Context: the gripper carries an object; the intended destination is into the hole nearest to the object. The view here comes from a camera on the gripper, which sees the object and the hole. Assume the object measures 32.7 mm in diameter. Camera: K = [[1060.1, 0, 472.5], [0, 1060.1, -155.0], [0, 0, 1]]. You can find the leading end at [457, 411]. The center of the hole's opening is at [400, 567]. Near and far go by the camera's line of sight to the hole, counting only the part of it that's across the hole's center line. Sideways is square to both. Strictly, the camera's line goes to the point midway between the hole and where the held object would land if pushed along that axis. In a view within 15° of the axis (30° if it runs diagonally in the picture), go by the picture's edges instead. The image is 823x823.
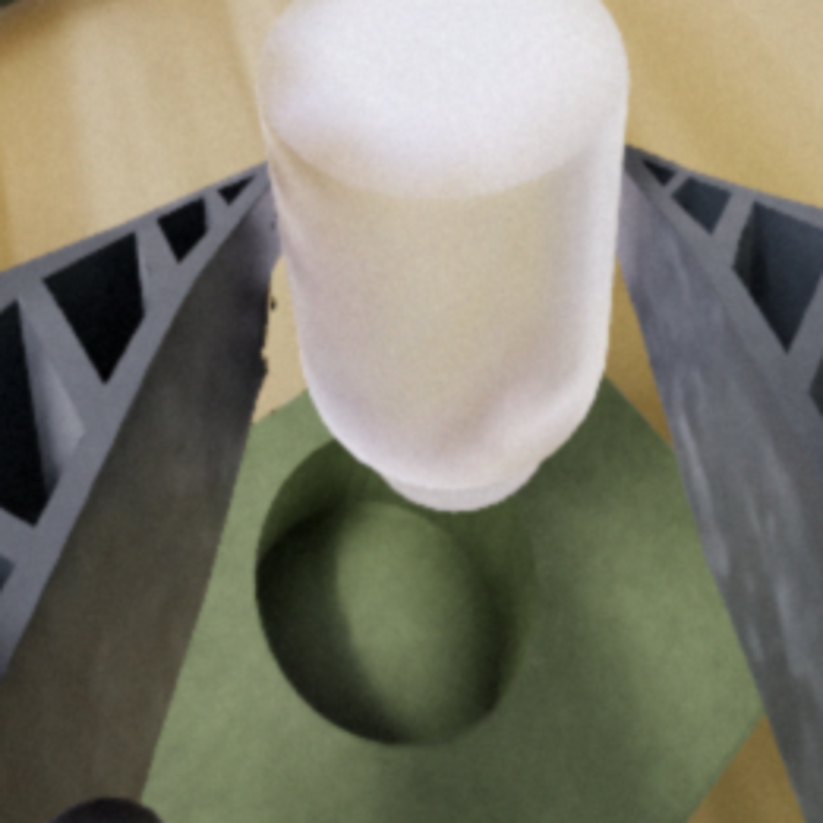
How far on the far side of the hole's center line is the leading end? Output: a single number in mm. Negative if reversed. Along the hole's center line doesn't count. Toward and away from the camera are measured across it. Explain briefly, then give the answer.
Leading end at [457, 411], hole at [400, 567]
Gap along the axis ≈ 31.7 mm
Pushed straight in, it lands at [400, 554]
Its miss has a component of 11.3 px further from the camera
Scale that way ≈ 8.11 px/mm
Offset = 11.3 / 8.11 = 1.4 mm
=> 1.4

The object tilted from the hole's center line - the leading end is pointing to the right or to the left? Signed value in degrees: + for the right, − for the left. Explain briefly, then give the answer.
Leading end at [457, 411]
50 mm back along its center line: [444, 95]
If it were straight, that would be at [585, 94]
The difference has a component of 127.5 px to the left
At about 10.98 px/mm, that's 127.5 / 10.98 = 11.6 mm
Its rear end leans asin(11.6 / 50) = 13° that way, so its leading end points to the right
=> 13

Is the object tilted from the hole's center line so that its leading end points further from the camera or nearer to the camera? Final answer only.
further
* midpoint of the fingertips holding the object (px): [449, 164]
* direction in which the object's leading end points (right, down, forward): [0.02, 0.85, 0.52]
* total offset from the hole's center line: 1.5 mm
